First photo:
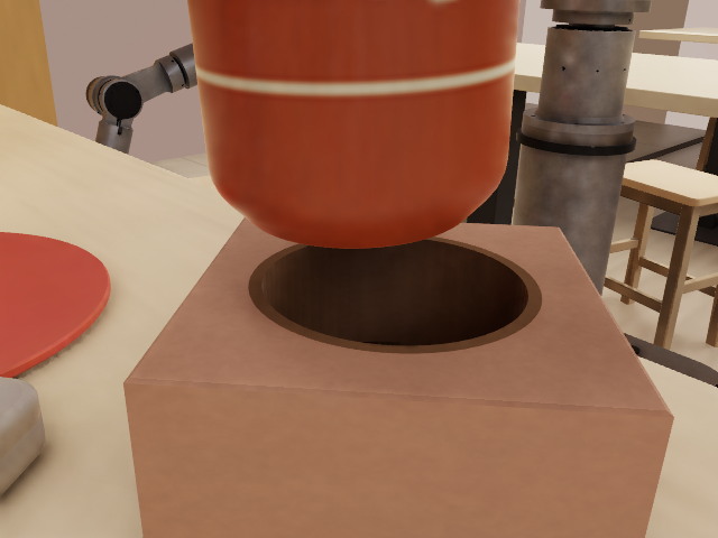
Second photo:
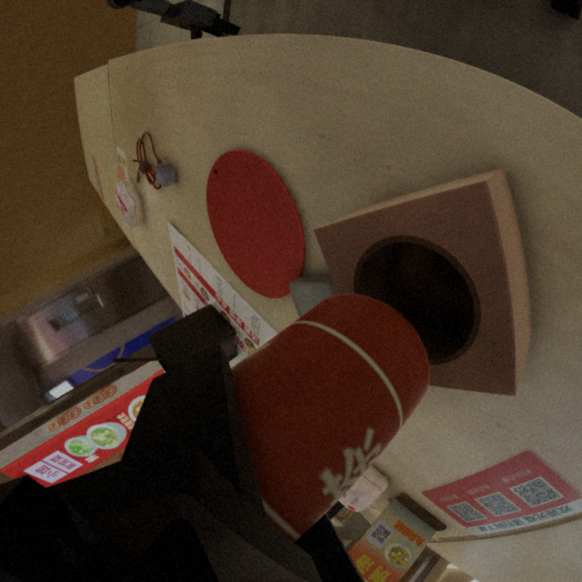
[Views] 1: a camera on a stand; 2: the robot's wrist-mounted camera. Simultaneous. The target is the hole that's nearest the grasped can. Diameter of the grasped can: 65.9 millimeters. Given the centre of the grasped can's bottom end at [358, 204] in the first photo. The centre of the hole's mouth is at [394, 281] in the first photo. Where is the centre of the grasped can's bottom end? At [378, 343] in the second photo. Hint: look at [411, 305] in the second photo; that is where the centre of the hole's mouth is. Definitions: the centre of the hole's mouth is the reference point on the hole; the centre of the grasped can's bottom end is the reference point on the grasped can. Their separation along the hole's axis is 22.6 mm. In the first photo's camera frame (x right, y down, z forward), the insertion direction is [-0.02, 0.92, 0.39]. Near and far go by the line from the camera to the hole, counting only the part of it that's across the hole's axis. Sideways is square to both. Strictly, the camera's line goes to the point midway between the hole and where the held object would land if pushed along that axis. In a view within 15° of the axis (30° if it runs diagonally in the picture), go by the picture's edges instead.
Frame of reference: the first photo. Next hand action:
Swing the grasped can's back end 3° right and 3° away from the camera, pivoting on its leading end. Shift the grasped can 9 mm right and 8 mm away from the camera. Then push it straight in.
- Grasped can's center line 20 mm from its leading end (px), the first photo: [356, 118]
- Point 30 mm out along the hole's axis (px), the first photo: [399, 166]
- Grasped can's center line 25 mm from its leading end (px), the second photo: [346, 375]
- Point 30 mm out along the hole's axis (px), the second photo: [381, 337]
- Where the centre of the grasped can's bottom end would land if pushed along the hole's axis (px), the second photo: [401, 319]
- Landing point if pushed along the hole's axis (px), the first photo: [356, 292]
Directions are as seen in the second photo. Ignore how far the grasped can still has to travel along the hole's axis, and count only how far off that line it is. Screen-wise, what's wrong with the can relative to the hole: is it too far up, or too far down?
It's too far down on the screen.
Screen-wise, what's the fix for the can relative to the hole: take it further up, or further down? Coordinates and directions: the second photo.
Take it further up on the screen.
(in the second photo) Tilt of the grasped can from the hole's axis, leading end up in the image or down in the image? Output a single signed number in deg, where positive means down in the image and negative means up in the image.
-1
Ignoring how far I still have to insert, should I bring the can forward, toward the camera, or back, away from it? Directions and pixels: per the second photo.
I should bring it forward.
